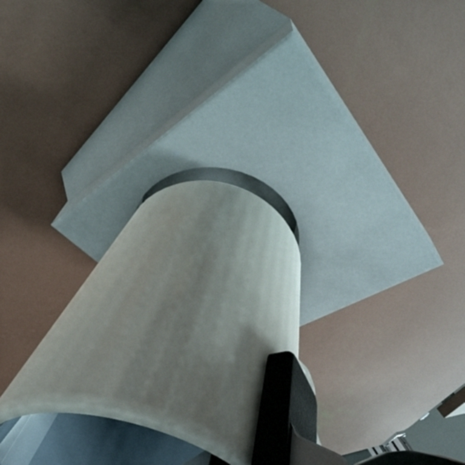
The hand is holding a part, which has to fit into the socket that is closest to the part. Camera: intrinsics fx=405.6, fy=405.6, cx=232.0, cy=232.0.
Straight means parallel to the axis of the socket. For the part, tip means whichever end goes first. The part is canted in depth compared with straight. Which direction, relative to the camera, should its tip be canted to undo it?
Toward the camera

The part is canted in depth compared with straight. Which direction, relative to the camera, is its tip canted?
Away from the camera

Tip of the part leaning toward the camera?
No

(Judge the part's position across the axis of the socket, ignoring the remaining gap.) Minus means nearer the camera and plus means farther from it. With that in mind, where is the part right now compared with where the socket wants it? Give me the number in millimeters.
-1.0 mm

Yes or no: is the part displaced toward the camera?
Yes

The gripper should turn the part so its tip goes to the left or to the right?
So the tip goes to the left.

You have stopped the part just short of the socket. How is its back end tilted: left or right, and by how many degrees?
Left, 6°
